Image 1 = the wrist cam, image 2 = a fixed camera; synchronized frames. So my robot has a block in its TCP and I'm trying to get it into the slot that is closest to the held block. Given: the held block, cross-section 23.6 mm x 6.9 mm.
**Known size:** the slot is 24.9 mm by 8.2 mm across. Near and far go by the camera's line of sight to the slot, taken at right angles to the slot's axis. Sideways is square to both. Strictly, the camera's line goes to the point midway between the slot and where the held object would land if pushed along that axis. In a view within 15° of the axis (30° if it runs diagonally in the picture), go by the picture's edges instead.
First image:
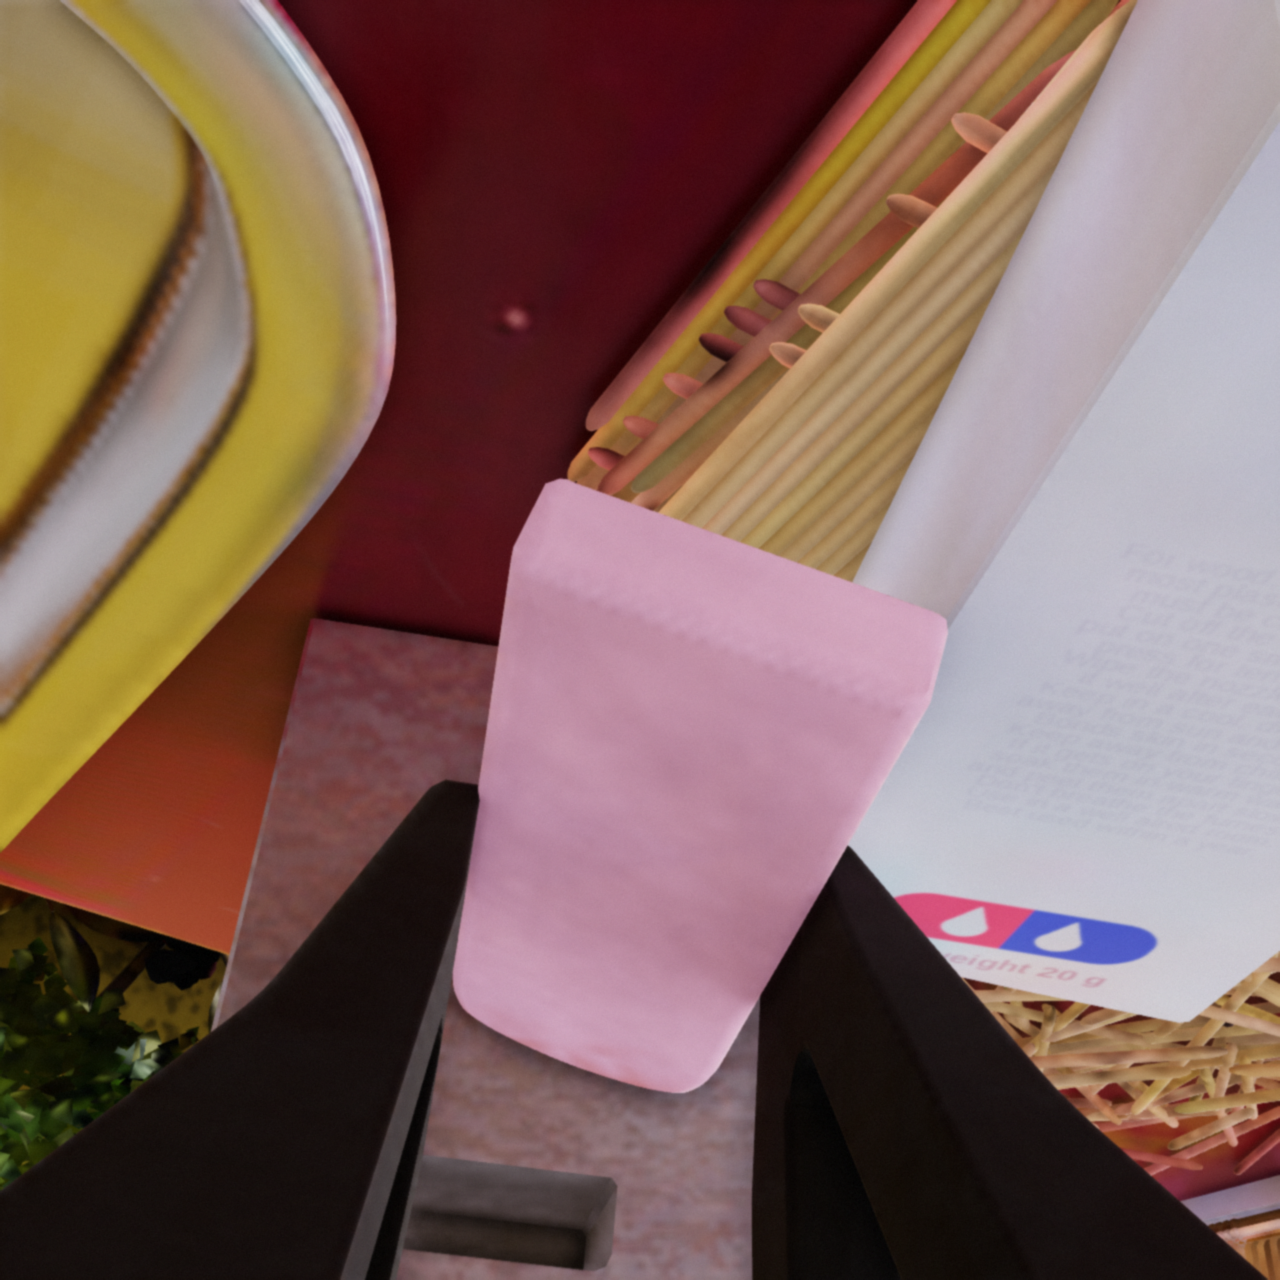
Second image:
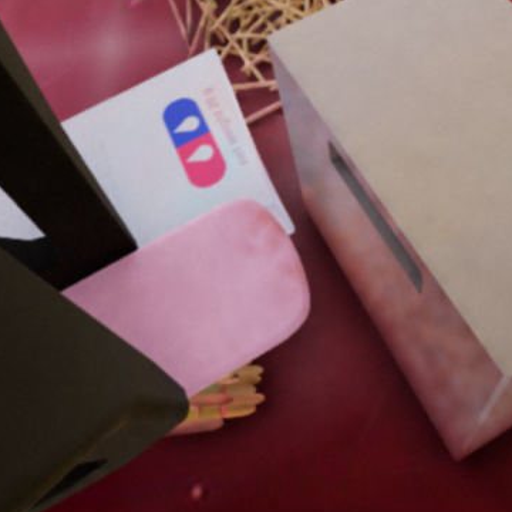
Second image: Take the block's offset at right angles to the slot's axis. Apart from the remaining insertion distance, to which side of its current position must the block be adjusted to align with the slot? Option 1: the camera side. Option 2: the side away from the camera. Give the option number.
1
